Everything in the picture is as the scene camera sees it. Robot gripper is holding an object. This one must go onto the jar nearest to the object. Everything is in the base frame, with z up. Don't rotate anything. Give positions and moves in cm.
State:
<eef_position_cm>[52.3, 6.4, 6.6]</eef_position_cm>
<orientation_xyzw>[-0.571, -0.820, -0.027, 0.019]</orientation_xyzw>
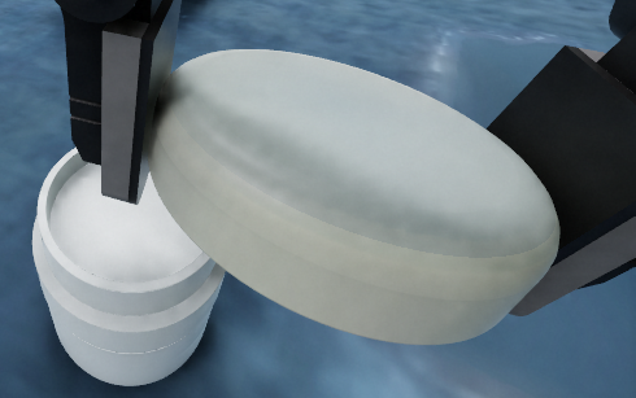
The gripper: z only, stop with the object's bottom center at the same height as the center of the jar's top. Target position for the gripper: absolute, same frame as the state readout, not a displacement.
[52.3, 6.4, 4.3]

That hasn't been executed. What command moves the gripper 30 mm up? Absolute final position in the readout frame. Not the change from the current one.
[52.3, 6.4, 9.6]

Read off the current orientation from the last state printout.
[-0.571, -0.820, -0.027, 0.019]
